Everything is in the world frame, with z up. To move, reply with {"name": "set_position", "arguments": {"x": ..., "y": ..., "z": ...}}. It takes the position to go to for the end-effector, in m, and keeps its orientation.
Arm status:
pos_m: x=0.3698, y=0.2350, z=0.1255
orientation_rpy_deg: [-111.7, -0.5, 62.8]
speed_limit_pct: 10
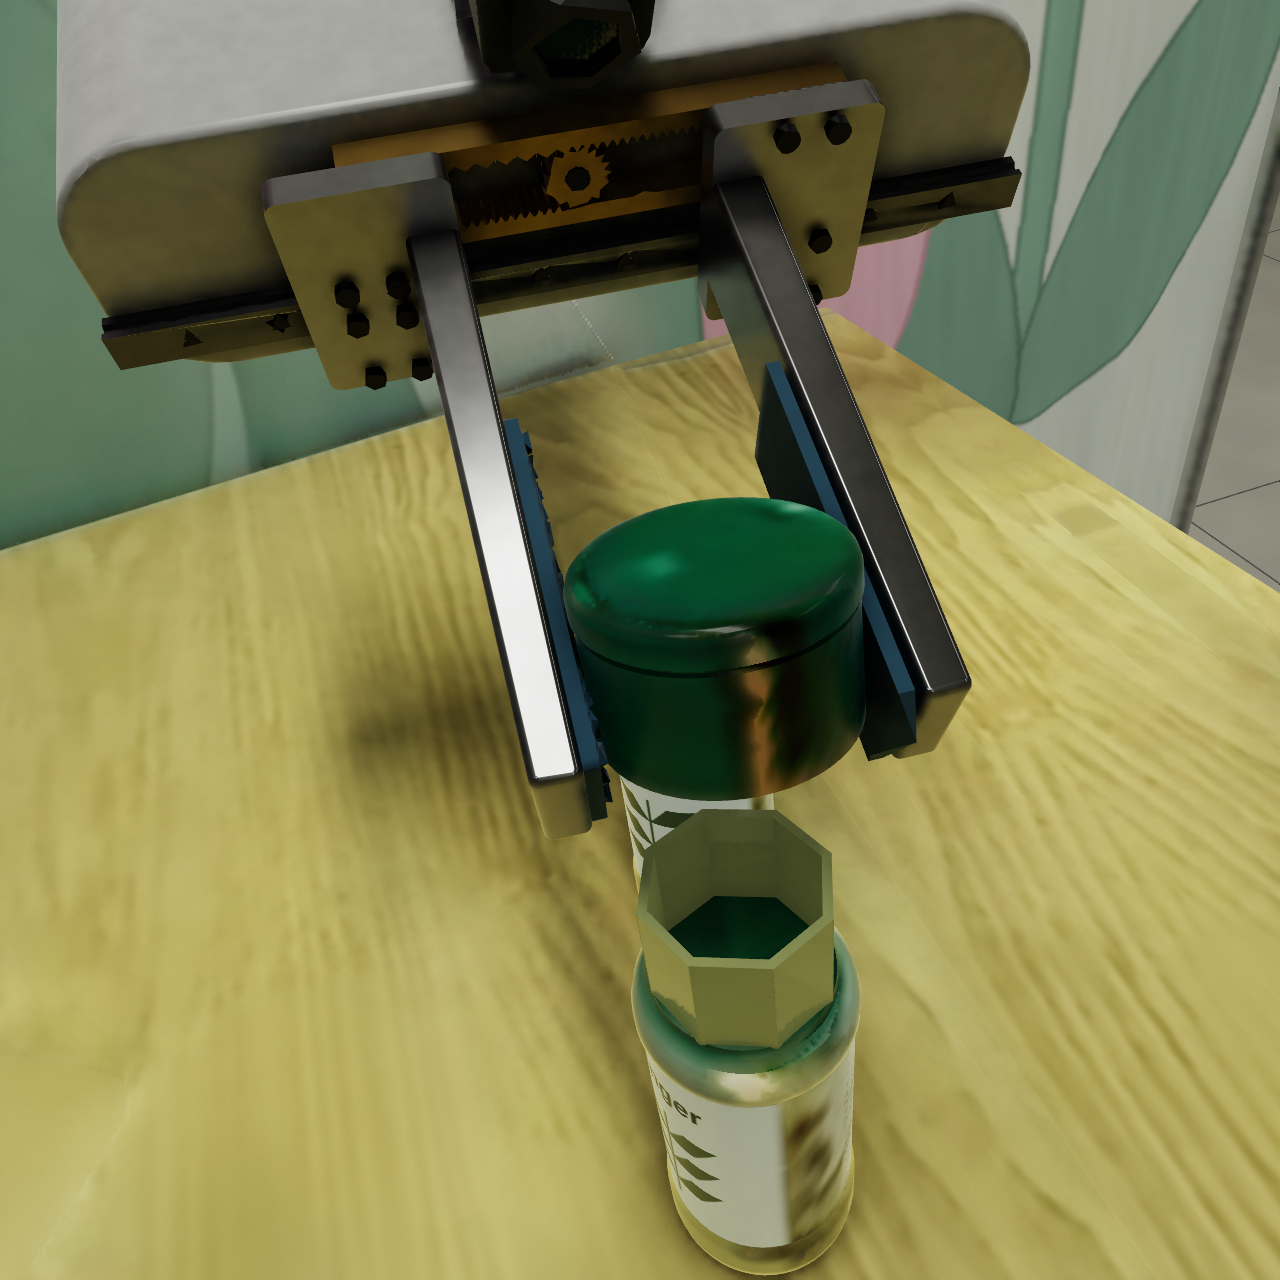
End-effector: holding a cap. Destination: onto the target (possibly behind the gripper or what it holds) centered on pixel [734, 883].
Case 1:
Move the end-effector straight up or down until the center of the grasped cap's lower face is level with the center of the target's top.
{"name": "set_position", "arguments": {"x": 0.3698, "y": 0.2350, "z": 0.0984}}
